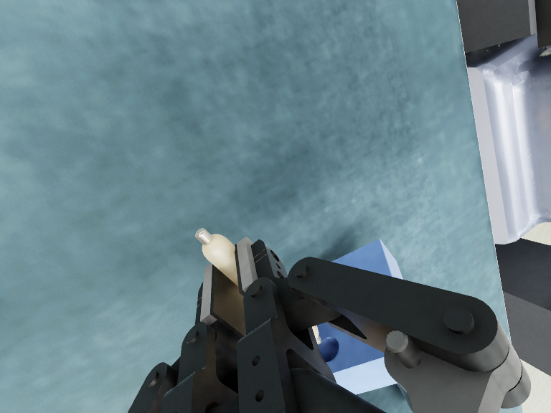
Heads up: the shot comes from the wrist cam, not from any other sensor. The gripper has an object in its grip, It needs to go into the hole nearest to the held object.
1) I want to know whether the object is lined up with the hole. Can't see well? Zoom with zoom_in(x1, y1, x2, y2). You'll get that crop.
zoom_in(290, 290, 390, 390)
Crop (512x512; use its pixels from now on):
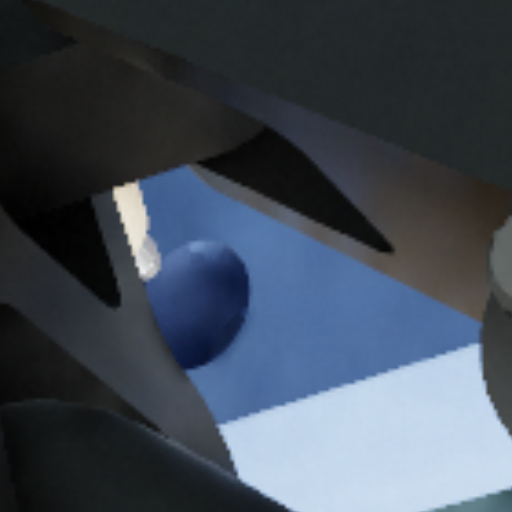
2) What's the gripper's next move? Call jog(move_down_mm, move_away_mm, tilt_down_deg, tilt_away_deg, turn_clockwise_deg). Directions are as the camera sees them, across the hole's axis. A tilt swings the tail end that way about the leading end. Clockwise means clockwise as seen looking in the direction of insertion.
jog(-0.2, 0.5, 0, 1, 0)
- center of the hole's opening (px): (192, 303)
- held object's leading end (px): (149, 266)
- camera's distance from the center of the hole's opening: 20.3 cm
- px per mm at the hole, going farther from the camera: 7.0
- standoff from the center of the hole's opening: 9.4 mm
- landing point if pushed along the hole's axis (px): (194, 307)
